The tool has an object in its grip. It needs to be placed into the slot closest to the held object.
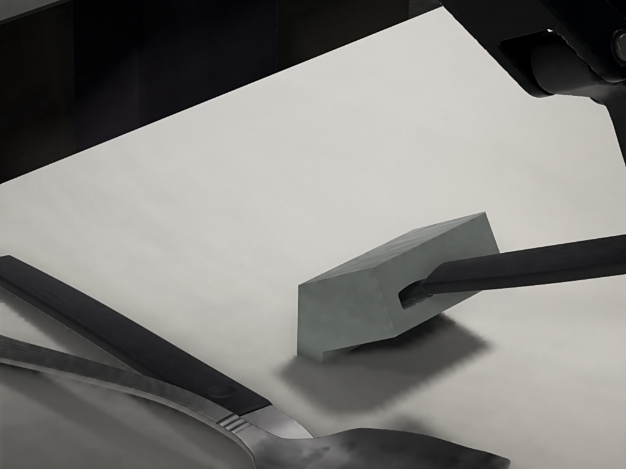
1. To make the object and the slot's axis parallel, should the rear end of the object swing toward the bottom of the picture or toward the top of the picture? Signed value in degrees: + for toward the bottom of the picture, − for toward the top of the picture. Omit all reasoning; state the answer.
-3.7
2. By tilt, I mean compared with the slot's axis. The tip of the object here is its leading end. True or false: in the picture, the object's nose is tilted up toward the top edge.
True
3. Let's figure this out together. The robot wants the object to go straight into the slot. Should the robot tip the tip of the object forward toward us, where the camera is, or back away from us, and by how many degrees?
Forward toward us, 3.1 degrees.
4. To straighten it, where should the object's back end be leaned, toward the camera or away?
It should be leaned away from the camera.
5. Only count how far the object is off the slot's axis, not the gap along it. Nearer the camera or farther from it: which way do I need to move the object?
Farther from it.
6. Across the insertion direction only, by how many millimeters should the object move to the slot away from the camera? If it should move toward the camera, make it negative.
+3.0 mm
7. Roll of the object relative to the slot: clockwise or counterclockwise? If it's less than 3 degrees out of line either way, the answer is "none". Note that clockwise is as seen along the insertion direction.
counterclockwise
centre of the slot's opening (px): [415, 293]
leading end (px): [432, 278]
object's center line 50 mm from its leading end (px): [587, 258]
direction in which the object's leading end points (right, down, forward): [-0.65, 0.10, 0.76]
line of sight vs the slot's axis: 46.3 degrees
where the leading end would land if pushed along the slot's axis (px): [404, 284]
